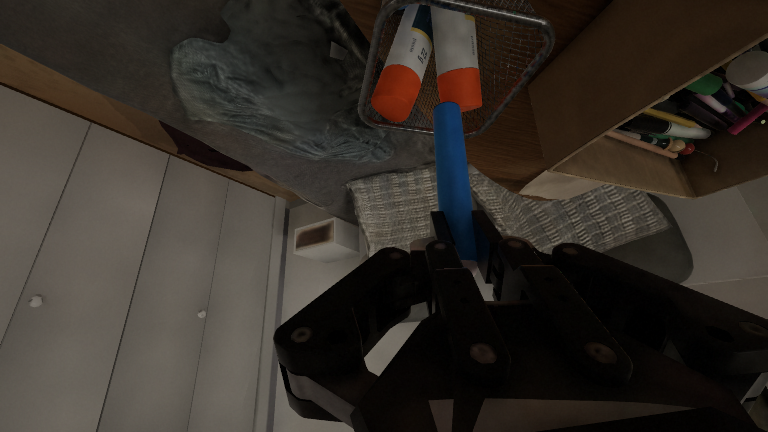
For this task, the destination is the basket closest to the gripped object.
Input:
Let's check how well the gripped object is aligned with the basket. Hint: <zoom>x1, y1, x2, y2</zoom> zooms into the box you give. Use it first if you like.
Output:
<zoom>280, 0, 650, 370</zoom>
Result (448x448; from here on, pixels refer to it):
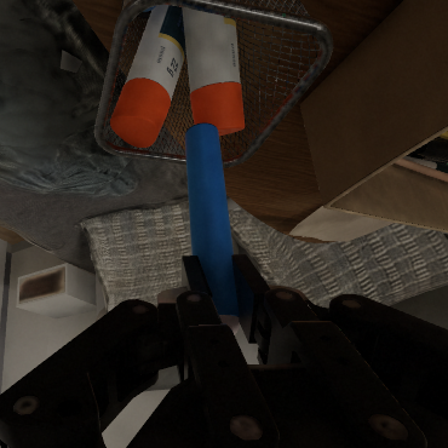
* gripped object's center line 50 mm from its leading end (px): [209, 219]
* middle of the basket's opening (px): [198, 104]
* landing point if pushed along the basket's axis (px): [199, 116]
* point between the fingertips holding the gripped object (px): [212, 275]
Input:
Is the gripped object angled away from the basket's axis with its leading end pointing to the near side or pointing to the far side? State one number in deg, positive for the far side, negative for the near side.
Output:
1.6
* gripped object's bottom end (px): [201, 134]
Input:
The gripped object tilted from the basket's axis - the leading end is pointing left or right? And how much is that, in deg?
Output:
right, 0.6 degrees
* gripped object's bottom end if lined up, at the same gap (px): [200, 123]
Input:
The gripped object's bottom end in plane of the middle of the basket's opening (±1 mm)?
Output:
no
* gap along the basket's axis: 12.1 mm
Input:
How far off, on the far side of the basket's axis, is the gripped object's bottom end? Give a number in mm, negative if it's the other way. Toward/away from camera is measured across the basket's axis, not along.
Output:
8.8
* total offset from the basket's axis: 8.8 mm
